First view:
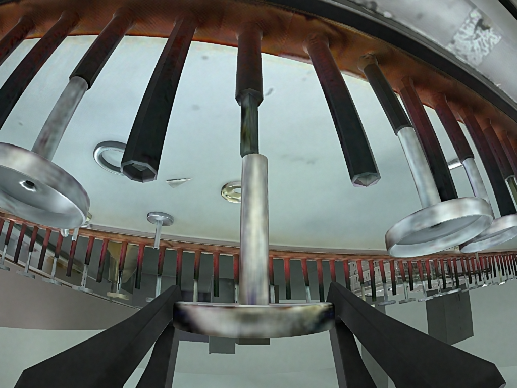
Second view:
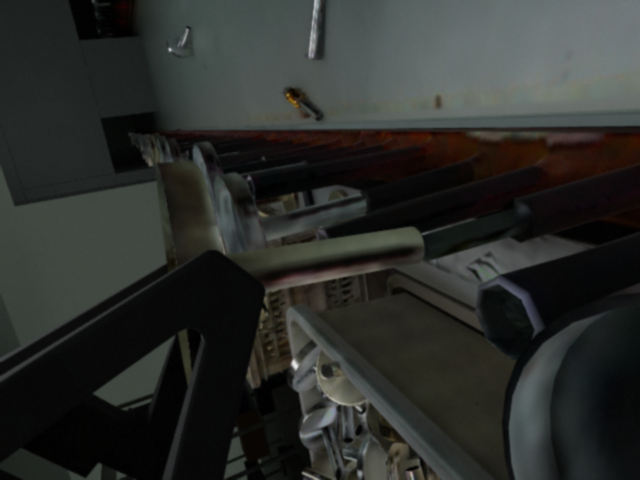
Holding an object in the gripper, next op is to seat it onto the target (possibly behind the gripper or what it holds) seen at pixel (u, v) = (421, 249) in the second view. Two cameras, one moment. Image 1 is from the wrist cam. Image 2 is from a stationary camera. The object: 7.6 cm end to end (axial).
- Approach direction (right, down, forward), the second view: [0.90, -0.24, 0.36]
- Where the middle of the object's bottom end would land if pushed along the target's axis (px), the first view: (254, 158)
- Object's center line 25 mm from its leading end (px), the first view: (254, 209)
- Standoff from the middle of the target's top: 0.9 mm
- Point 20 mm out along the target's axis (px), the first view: (248, 193)
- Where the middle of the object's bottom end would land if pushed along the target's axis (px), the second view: (415, 244)
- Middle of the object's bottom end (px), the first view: (254, 160)
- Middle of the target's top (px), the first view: (249, 156)

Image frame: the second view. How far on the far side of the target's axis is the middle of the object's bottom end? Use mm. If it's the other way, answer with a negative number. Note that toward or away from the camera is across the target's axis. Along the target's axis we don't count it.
2.3

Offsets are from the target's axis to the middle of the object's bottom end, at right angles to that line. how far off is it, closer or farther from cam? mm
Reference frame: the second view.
farther, 2.3 mm
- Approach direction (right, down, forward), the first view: [0.01, -0.88, 0.47]

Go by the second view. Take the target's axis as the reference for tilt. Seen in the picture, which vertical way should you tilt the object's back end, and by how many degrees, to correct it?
Down, 6°

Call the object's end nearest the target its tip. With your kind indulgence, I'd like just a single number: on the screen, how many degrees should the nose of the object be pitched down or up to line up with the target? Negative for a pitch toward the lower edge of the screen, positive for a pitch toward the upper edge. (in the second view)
+6°

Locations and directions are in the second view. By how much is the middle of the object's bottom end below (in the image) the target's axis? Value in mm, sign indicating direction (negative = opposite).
-2.1
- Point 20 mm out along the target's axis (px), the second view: (368, 265)
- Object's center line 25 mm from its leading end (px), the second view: (345, 256)
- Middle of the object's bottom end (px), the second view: (413, 245)
